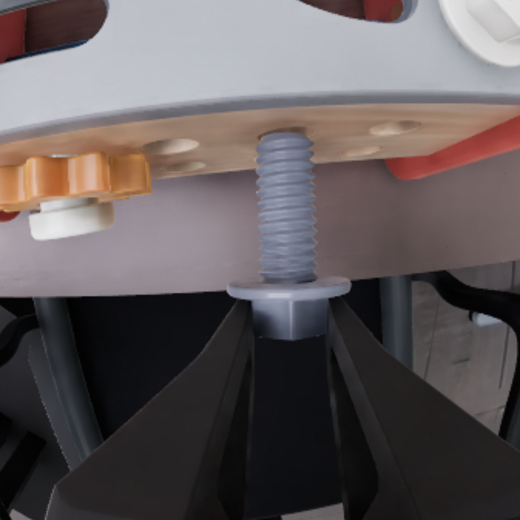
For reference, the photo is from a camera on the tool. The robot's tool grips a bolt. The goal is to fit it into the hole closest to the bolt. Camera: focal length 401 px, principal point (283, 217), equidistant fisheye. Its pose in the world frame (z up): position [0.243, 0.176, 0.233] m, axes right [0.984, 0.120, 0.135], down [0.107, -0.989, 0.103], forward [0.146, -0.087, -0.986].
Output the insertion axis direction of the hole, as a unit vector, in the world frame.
[-0.21, 0.96, -0.16]
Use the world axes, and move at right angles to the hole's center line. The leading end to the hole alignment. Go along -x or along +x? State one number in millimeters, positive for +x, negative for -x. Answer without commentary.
2.1
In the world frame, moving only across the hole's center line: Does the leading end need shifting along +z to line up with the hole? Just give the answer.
no
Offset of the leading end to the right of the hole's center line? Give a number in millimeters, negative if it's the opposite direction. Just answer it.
-0.3
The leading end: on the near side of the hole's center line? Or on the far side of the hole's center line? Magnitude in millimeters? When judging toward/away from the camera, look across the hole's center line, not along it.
near side, 9.8 mm
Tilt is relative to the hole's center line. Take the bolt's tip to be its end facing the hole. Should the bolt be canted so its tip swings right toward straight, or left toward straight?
Left
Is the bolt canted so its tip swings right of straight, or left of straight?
Right
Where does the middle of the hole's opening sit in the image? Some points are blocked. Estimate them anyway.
(286, 134)
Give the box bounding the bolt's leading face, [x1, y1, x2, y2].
[259, 131, 312, 144]
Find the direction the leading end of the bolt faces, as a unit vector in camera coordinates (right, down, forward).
[-0.03, -1.00, 0.05]
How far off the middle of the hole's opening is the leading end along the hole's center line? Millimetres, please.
3.3 mm
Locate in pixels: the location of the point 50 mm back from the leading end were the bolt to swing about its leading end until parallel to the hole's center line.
(307, 321)
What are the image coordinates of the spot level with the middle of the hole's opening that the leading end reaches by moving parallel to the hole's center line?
(284, 126)
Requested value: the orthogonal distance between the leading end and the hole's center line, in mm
9.8 mm
